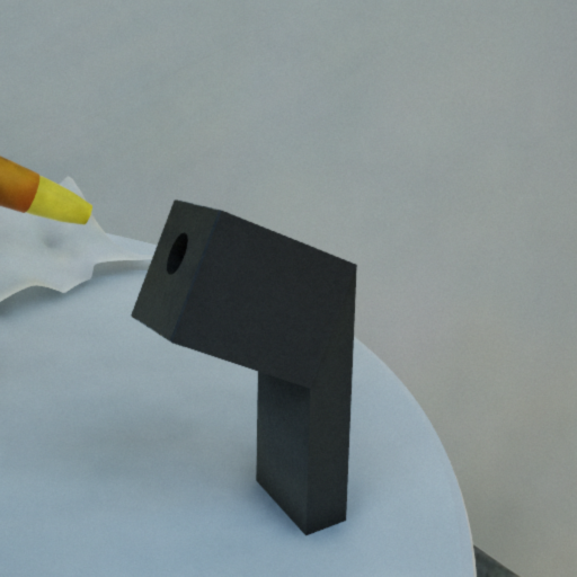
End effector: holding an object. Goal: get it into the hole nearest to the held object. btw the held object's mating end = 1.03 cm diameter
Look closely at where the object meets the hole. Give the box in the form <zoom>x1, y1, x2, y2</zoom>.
<zoom>0, 100, 280, 380</zoom>
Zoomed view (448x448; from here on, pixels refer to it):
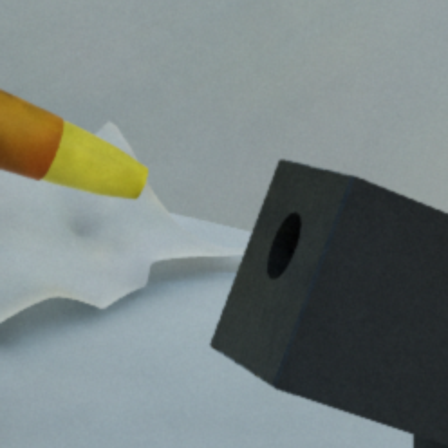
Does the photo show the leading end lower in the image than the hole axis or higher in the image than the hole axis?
Higher
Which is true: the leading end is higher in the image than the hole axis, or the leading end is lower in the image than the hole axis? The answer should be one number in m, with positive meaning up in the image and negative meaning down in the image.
+0.0012
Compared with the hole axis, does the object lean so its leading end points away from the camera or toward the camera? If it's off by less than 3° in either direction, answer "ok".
ok
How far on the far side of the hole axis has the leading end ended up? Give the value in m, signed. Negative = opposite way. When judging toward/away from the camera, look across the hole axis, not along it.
+0.0030
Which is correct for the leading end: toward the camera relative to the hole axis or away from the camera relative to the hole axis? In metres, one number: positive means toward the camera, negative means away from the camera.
-0.0030
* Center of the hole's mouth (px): [283, 245]
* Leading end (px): [143, 184]
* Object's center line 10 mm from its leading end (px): [81, 161]
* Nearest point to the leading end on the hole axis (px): [145, 194]
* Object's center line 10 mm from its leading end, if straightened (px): [81, 161]
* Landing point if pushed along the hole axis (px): [280, 236]
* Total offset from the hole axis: 0.0033 m
